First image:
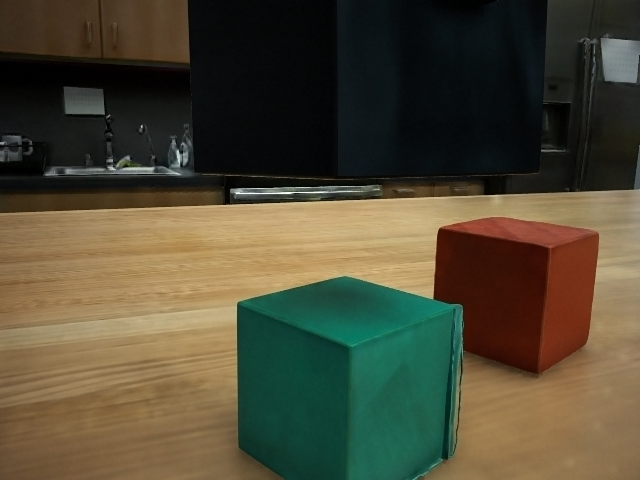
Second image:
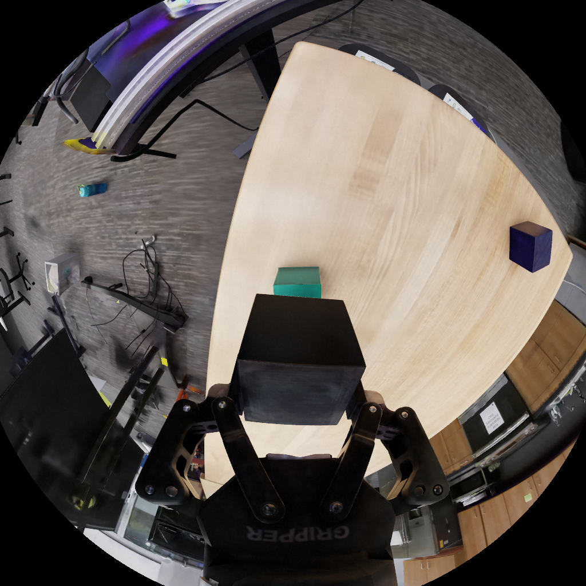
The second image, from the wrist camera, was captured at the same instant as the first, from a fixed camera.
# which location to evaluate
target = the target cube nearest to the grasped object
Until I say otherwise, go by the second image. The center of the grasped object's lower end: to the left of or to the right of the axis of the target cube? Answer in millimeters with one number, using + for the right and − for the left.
+0.4
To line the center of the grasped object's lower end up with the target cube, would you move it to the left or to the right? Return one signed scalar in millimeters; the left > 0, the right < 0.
+0.4
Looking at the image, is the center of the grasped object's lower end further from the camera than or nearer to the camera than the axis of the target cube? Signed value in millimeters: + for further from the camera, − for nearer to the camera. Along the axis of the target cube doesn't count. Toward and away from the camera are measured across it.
+2.4
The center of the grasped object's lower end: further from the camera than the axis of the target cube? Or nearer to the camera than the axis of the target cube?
Further
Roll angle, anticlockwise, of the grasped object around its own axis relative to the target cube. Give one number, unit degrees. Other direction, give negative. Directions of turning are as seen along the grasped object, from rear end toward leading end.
-8
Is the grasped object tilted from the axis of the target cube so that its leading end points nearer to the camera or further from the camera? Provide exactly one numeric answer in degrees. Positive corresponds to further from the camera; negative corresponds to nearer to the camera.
-1
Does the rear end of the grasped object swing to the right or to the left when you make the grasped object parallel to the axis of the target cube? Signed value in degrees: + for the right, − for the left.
-4
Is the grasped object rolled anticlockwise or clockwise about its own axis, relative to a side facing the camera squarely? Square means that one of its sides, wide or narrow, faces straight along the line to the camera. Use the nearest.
Clockwise
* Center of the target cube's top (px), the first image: (349, 302)
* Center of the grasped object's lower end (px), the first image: (358, 174)
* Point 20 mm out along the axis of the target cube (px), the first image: (351, 232)
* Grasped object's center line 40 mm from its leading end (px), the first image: (359, 19)
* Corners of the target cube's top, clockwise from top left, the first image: (234, 300), (347, 273), (463, 305), (351, 346)
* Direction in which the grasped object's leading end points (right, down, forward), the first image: [0.01, 0.99, 0.14]
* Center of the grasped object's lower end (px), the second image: (296, 331)
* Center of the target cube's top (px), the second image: (297, 306)
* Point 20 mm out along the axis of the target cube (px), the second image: (296, 318)
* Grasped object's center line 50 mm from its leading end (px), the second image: (296, 379)
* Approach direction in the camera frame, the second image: [0.07, -0.46, 0.88]
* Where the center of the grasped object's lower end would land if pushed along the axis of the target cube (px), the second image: (298, 308)
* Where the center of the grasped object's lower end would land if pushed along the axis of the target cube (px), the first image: (354, 301)
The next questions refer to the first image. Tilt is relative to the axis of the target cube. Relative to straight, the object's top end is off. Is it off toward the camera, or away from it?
away
